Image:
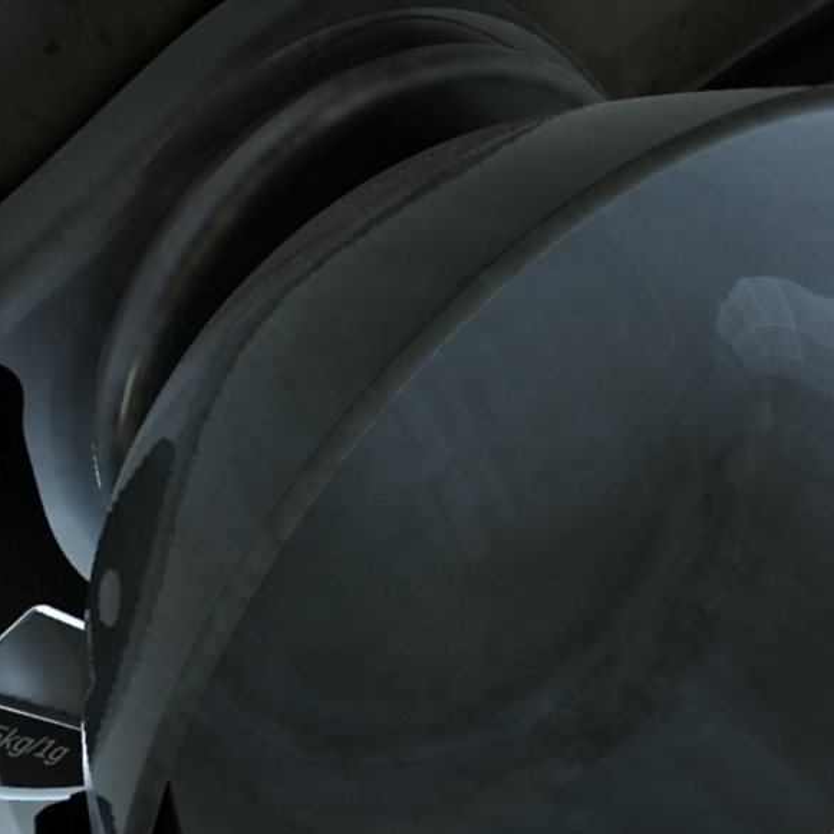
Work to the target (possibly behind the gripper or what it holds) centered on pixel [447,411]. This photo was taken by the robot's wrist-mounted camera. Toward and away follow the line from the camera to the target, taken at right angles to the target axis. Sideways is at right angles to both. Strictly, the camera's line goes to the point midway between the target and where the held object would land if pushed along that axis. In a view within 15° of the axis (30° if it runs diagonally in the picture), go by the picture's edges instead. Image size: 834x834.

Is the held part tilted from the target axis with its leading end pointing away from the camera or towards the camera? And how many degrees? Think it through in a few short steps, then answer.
If it were straight, the held part would be seen about 56° from end-on
It's seen about 46° from end-on
Its rear end leans 56 - 46 = 10° towards the camera, so its leading end points away from the camera
Answer: away, 10°

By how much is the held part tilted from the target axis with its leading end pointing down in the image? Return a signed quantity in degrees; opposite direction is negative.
+1

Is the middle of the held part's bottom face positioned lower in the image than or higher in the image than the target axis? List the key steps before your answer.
Leading end at [467, 512], target at [447, 411]
Gap along the axis ≈ 14.4 mm
Pushed straight on, it lands at [427, 478]
Its miss has a component of 64.8 px down in the image
Scale that way ≈ 4.49 px/mm
Offset = 64.8 / 4.49 = 14.4 mm
Answer: lower

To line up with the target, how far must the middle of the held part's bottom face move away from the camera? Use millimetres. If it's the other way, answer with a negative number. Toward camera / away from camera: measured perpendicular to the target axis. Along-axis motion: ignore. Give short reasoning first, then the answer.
Leading end at [467, 512], target at [447, 411]
Gap along the axis ≈ 14.4 mm
Pushed straight on, it lands at [427, 478]
Its miss has a component of 26.6 px away from the camera
Scale that way ≈ 2.8 px/mm
Offset = 26.6 / 2.8 = 9.5 mm
Answer: -9.5
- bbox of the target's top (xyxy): [123, 60, 665, 668]
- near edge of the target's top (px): [220, 210]
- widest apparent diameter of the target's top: 678 px
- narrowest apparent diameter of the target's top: 452 px
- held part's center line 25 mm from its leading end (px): [539, 571]
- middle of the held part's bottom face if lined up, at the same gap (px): [490, 443]
